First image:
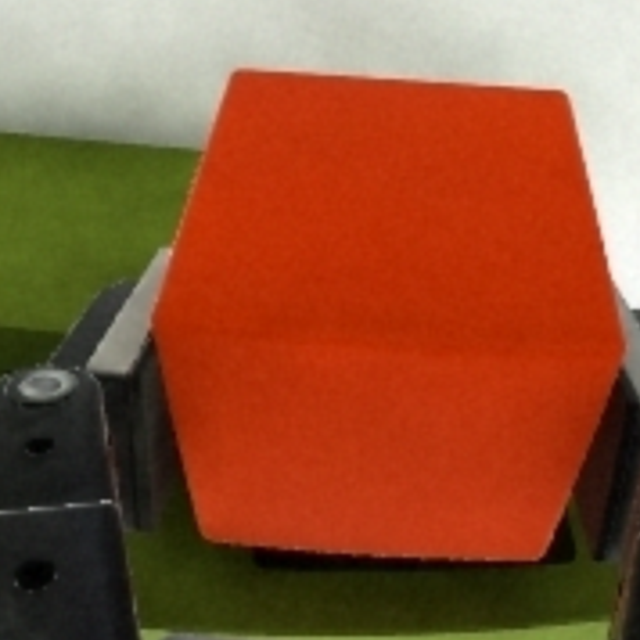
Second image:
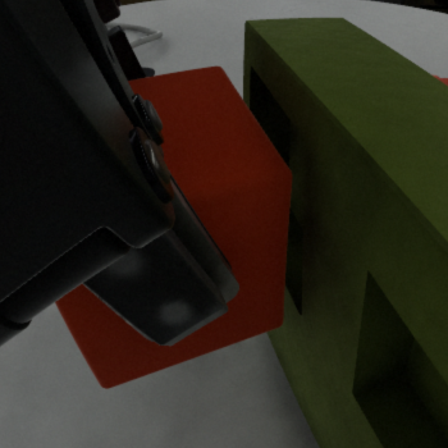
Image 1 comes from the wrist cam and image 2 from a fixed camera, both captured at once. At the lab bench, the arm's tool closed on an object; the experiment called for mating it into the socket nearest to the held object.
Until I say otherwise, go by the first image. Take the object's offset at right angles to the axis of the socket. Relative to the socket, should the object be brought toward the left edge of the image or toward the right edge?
It should be brought toward the right edge.
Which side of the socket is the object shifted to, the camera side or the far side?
The camera side, 4 mm.
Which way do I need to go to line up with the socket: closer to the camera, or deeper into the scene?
Deeper into the scene.
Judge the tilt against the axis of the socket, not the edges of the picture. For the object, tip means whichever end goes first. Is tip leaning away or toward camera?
away
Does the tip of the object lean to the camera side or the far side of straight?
It leans to the far side, by 2°.
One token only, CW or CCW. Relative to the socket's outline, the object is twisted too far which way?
CW
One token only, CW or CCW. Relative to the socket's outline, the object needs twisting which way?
CCW
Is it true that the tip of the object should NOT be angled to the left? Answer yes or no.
no
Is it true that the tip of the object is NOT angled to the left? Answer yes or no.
yes
